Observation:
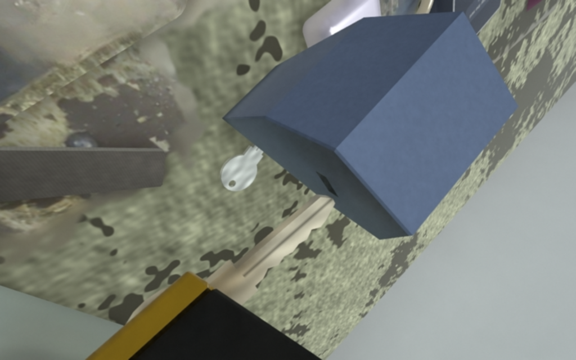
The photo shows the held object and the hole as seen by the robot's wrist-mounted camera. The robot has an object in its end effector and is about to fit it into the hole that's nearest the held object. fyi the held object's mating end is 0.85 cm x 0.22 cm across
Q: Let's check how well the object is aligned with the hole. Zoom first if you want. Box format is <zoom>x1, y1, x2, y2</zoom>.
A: <zoom>260, 110, 450, 300</zoom>
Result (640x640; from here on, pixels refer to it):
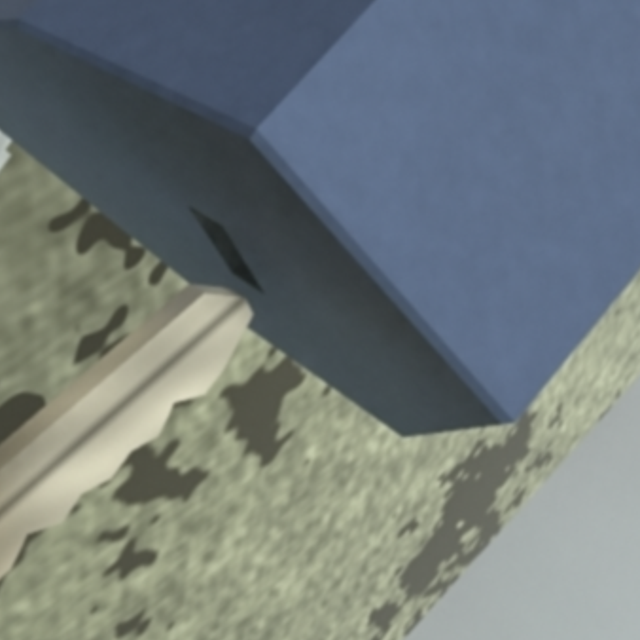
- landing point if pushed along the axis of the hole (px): [266, 267]
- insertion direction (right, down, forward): [0.68, -0.72, 0.12]
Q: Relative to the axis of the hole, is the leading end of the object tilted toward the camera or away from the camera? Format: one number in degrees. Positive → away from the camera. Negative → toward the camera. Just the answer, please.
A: 7
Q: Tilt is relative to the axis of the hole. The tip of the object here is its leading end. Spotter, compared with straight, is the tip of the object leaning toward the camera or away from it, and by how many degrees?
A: Away from the camera, 7°
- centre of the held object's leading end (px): [239, 297]
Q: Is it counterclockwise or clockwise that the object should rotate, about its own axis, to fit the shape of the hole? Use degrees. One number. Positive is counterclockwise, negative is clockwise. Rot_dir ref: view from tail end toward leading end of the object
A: -11
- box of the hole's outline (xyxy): [192, 211, 261, 290]
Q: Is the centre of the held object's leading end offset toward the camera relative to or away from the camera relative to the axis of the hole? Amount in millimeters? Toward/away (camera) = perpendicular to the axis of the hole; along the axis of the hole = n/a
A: 5 mm toward
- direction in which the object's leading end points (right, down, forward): [0.76, -0.62, 0.22]
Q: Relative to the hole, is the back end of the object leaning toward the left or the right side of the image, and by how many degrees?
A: Toward the left side, 6 degrees
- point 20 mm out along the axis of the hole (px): [79, 415]
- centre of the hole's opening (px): [228, 251]
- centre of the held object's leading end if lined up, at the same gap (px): [202, 280]
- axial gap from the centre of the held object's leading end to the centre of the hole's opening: 4 mm
